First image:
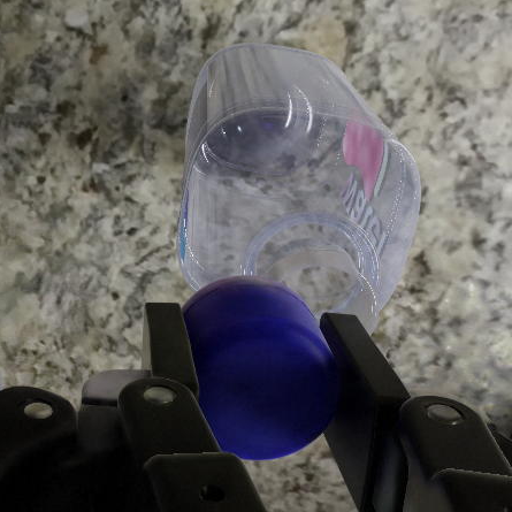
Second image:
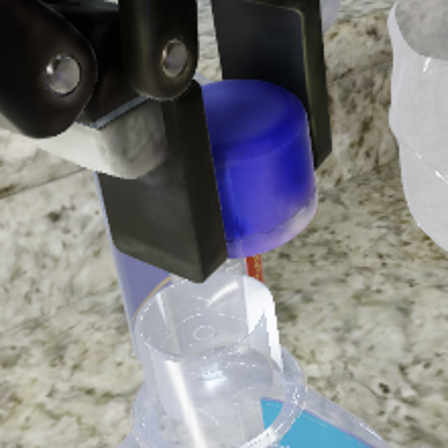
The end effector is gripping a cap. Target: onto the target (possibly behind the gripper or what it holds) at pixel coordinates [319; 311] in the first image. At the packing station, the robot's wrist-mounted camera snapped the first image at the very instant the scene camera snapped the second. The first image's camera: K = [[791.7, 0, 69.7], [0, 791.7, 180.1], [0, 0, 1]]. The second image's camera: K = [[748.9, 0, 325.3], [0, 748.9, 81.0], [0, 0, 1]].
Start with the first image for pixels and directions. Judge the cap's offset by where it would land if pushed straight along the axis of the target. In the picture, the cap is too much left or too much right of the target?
Too much left
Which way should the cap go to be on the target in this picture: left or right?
right
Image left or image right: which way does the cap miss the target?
Image left
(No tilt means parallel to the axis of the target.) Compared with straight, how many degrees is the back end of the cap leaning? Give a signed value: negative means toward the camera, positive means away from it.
-2°
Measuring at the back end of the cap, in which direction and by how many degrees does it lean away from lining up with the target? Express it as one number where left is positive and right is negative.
-6°
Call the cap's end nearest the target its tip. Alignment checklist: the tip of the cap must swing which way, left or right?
right
